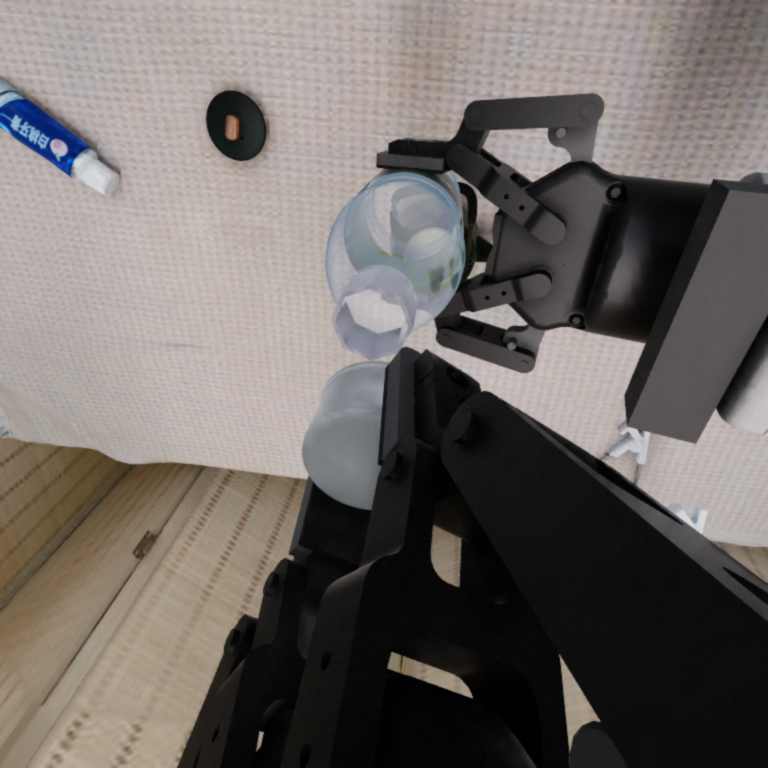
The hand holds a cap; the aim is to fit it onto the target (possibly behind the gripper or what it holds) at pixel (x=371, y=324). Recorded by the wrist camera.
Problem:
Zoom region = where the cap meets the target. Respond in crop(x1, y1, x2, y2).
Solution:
crop(240, 190, 520, 470)
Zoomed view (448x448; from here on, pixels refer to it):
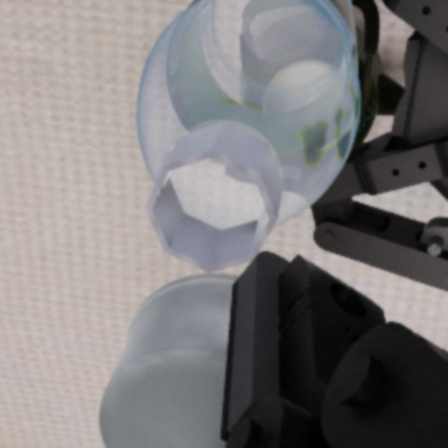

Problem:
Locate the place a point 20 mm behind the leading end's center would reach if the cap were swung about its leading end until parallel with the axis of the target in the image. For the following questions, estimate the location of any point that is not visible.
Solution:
(205, 434)

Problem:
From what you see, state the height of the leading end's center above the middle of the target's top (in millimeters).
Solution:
31.5 mm

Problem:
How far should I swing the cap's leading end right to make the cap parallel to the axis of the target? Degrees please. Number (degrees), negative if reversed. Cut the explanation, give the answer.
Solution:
-2

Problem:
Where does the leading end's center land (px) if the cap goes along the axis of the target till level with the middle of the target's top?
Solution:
(243, 269)

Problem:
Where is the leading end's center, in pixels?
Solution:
(223, 357)

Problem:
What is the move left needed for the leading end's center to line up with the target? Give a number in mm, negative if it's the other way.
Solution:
9.6

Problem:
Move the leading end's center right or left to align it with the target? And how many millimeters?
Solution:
Left, 9.6 mm

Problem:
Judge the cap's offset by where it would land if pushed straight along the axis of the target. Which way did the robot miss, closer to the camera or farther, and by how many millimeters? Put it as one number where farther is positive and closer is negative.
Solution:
+10.3 mm

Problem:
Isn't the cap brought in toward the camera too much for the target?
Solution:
No

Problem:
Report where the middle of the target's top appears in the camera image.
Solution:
(210, 214)

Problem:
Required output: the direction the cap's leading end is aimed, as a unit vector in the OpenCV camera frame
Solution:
[0.16, -0.53, 0.83]
